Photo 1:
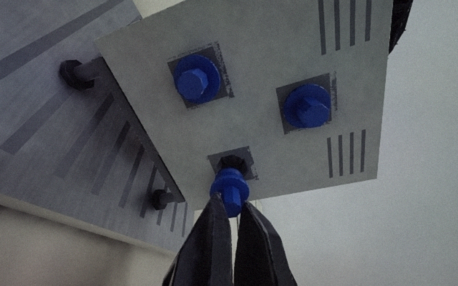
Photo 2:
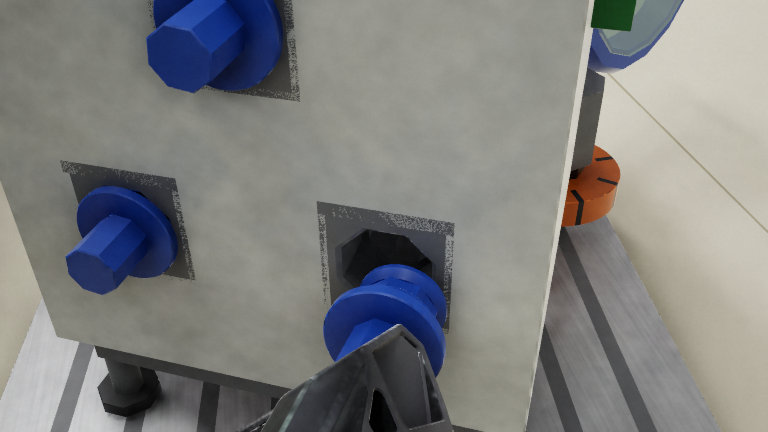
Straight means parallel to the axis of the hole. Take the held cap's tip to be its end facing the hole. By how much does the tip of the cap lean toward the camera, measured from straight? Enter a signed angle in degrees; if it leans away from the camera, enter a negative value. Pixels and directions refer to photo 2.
-5°
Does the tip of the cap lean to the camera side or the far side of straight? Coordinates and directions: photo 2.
It leans to the far side, by 5°.
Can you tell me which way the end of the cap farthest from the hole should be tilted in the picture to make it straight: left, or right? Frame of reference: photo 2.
Right
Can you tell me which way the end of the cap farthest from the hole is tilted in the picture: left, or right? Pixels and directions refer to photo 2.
Left
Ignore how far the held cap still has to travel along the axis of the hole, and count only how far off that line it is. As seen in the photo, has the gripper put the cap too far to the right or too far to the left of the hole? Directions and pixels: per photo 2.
It has put it too far to the right.
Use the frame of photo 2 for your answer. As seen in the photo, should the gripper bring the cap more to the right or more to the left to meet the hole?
It should bring it more to the left.
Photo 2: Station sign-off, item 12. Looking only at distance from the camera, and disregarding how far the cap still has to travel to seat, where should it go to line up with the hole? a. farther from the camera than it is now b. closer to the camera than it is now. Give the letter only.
b
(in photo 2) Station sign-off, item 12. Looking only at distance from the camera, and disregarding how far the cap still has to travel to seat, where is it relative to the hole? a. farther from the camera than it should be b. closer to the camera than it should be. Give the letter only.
a
